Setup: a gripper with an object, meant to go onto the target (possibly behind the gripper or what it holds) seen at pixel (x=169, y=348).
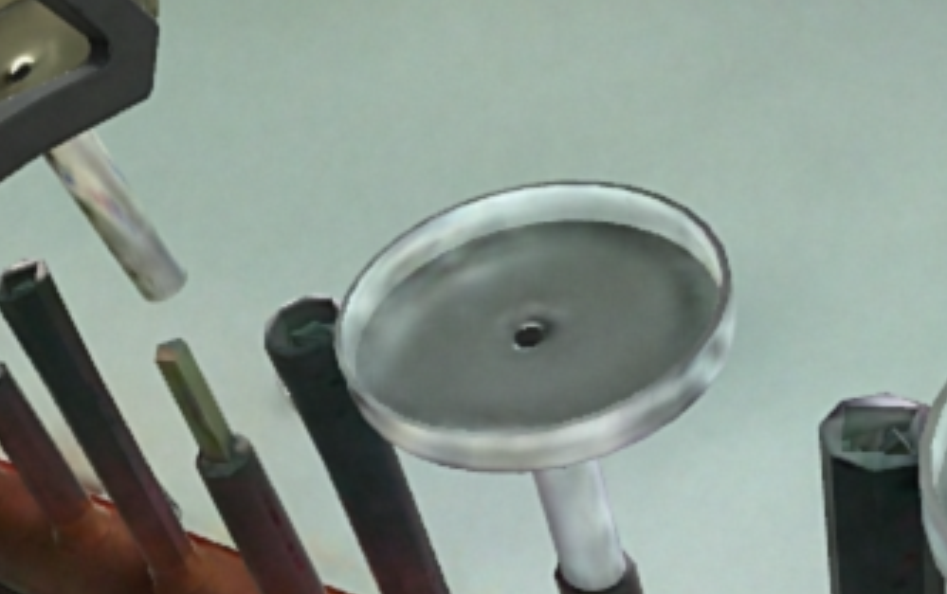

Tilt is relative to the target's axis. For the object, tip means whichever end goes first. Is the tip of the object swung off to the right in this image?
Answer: Yes.

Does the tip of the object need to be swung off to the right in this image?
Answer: No.

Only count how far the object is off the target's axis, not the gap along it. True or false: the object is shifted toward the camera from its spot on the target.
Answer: False

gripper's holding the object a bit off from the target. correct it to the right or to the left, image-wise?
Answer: to the left

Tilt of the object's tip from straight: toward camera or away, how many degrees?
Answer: Away, 4°

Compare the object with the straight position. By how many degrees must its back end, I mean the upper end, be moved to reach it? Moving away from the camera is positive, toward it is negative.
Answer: +4°
